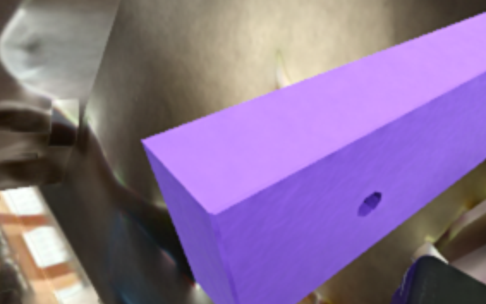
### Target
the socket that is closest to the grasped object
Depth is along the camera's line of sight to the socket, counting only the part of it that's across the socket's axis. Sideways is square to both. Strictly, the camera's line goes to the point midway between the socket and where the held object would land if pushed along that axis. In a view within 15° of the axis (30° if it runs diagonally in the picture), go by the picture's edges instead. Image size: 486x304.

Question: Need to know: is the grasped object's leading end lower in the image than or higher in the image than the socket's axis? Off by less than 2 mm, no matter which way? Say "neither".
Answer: neither
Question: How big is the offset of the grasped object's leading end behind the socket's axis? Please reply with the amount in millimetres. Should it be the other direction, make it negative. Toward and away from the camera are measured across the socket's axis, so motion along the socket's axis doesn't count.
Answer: 1.8
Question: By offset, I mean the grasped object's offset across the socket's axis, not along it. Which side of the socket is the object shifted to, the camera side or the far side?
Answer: The far side, 1.8 mm.
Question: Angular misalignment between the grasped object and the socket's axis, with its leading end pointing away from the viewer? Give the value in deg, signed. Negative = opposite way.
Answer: -5
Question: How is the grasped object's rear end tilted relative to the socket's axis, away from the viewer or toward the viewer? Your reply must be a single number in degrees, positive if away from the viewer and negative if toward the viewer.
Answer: 5
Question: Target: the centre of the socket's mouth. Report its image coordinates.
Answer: (369, 204)
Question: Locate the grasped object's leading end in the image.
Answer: (420, 250)
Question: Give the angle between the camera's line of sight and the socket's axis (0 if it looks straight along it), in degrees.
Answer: 64
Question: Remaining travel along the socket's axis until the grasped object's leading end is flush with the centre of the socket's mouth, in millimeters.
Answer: 16.9 mm
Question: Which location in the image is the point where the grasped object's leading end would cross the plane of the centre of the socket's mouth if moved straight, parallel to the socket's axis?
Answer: (371, 207)
